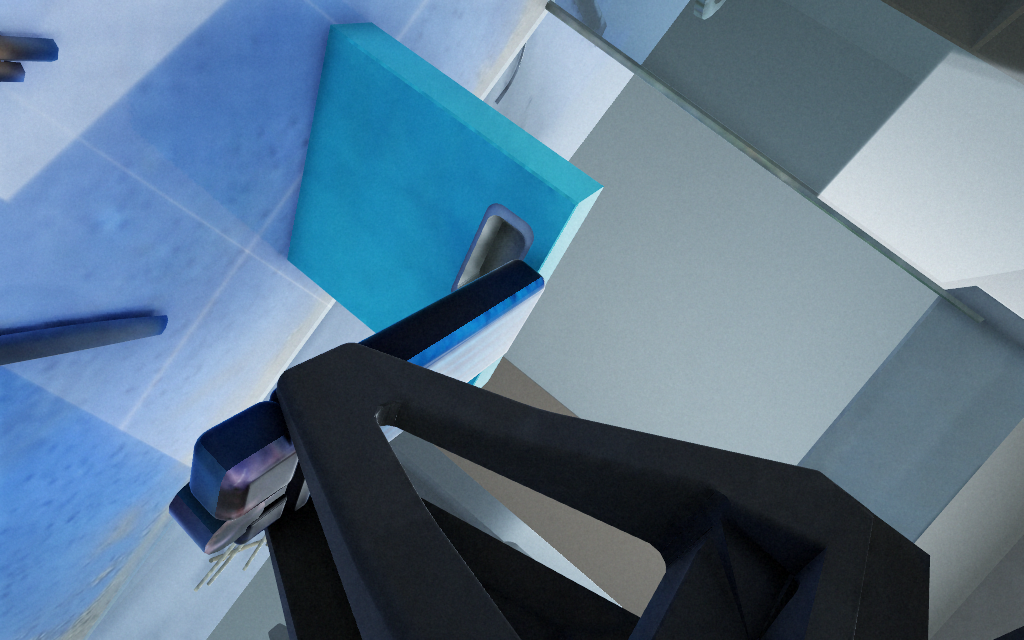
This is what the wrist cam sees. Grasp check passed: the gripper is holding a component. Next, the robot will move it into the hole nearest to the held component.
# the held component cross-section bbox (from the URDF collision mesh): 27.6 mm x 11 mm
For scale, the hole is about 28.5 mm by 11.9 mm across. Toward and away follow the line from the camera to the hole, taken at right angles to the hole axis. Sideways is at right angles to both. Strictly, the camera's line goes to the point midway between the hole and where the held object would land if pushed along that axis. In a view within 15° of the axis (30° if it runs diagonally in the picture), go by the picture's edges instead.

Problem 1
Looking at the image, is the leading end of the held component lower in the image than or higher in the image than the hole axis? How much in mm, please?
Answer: 11.8 mm lower
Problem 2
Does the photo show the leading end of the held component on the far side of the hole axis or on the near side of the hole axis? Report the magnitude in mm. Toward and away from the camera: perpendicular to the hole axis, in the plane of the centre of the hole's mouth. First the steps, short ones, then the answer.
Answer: Leading end at [513, 305], hole at [489, 266]
Gap along the axis ≈ 3.8 mm
Pushed straight in, it lands at [520, 299]
Its miss has a component of 5.1 px to the near side
Scale that way ≈ 2.97 px/mm
Offset = 5.1 / 2.97 = 1.7 mm
Answer: 1.7 mm to the near side
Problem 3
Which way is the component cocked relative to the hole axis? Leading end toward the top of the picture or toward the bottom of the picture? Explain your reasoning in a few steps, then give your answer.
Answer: Leading end at [513, 305]
50 mm back along its center line: [374, 396]
If it were straight, that would be at [382, 413]
The difference has a component of 18.7 px toward the top of the picture
At about 5.3 px/mm, that's 18.7 / 5.3 = 3.5 mm
Its tail end leans asin(3.5 / 50) = 4° that way, so its leading end points toward the bottom of the picture
Answer: down
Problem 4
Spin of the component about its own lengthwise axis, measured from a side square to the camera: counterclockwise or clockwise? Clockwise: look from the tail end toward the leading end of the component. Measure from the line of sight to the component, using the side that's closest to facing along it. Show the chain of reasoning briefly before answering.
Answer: Across its leading end, its midline runs from [498, 293] to [528, 318]
Square to the camera, that would run from [502, 288] to [524, 322]
So it's rolled about 22° counterclockwise
Answer: counterclockwise
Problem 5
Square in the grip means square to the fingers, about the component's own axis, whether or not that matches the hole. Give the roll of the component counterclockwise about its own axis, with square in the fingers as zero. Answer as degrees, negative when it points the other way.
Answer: -3
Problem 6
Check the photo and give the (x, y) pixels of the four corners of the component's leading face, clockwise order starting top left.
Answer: [519, 253], [551, 279], [507, 353], [479, 329]
